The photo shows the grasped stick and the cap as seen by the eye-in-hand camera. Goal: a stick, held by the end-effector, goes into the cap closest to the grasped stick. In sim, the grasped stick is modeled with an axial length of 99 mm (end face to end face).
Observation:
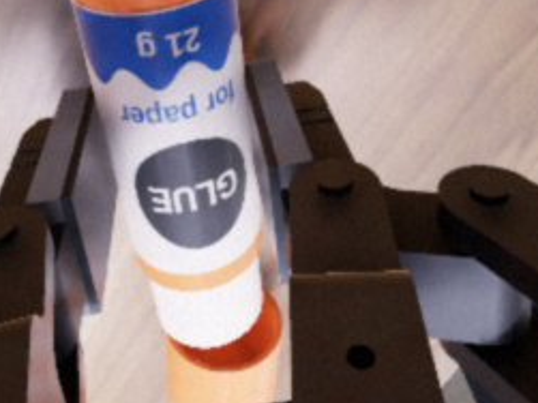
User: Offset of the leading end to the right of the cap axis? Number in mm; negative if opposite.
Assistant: -4
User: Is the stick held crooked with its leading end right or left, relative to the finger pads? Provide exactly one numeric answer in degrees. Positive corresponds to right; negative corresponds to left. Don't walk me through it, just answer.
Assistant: 0
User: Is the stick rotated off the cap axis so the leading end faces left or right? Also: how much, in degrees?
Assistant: 8 degrees right
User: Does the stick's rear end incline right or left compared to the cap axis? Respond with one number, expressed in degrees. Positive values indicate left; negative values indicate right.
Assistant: 8
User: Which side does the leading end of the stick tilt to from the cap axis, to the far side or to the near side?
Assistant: Far side
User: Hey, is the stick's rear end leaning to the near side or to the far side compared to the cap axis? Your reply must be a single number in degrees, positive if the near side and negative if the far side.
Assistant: 3
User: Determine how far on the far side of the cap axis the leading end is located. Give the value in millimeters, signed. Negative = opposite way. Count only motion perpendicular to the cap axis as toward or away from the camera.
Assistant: 0
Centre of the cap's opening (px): [224, 318]
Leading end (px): [209, 299]
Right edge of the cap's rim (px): [277, 321]
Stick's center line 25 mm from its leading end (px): [195, 222]
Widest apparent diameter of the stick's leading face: 106 px
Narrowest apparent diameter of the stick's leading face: 89 px
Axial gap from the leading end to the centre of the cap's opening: 7 mm
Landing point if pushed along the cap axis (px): [209, 319]
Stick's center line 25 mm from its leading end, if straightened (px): [212, 217]
